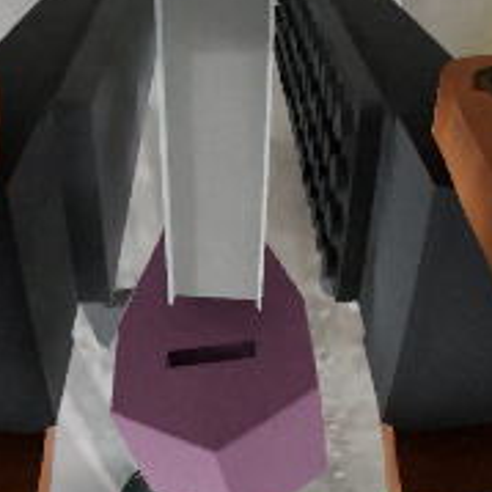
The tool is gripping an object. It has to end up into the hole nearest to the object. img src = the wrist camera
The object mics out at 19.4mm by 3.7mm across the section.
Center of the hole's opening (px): (210, 354)
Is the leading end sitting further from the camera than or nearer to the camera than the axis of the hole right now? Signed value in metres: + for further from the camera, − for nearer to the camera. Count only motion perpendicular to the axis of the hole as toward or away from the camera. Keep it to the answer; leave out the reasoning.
0.001
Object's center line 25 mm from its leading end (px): (215, 208)
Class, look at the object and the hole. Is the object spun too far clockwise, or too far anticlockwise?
clockwise
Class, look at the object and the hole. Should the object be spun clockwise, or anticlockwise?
anticlockwise
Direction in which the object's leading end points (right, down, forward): [0.02, 0.87, 0.49]
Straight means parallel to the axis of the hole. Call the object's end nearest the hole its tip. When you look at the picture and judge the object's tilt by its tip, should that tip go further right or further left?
The tip should go further right.
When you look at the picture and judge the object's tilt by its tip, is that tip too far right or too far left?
The tip is too far left.
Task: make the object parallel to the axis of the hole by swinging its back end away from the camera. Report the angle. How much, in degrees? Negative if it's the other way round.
-1
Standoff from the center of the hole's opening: 0.016 m
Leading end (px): (215, 300)
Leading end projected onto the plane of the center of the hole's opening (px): (227, 346)
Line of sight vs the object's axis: 45°
